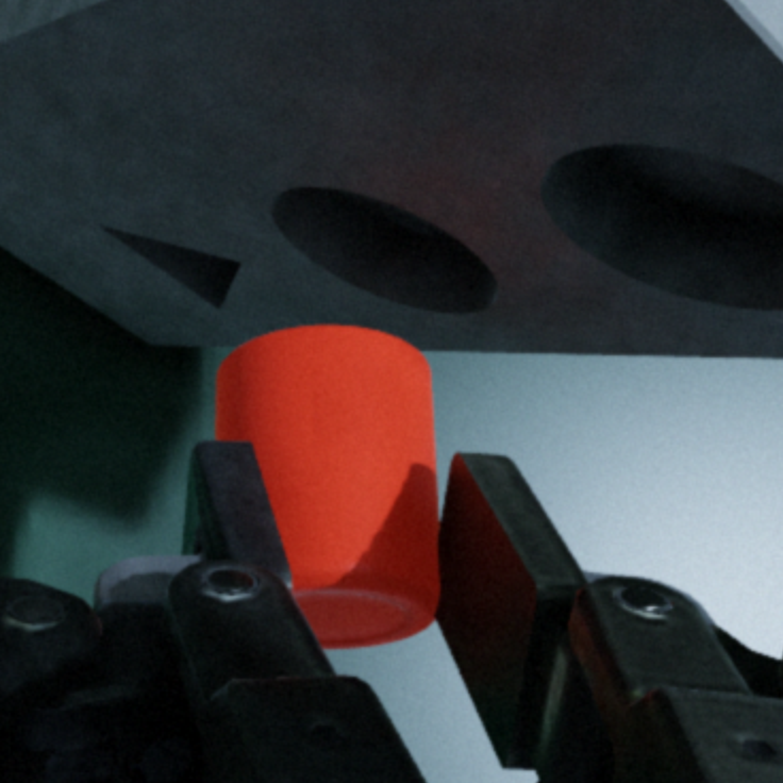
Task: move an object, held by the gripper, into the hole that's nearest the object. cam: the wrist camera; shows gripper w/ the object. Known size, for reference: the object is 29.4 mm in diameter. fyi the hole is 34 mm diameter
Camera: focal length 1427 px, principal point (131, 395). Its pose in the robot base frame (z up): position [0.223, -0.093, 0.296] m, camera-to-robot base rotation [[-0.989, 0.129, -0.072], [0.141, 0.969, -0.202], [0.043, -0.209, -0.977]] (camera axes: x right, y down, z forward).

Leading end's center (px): (322, 375)
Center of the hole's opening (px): (382, 253)
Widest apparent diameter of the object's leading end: 214 px
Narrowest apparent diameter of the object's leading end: 99 px
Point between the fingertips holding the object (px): (340, 517)
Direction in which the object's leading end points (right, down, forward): [0.04, -0.89, 0.45]
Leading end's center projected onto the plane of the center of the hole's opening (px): (378, 253)
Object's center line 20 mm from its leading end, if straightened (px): (263, 504)
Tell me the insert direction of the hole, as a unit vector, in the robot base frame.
[-0.55, -0.83, 0.00]
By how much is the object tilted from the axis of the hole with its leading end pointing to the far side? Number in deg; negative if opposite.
14
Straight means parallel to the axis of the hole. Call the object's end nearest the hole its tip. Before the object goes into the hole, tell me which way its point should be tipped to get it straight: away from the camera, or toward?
Toward
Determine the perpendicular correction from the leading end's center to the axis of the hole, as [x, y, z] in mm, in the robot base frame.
[-0.4, 0.3, 0.7]
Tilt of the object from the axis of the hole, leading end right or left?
Left
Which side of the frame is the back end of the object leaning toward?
Right
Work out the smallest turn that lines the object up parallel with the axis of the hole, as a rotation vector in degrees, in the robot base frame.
[-12, 8, -22]
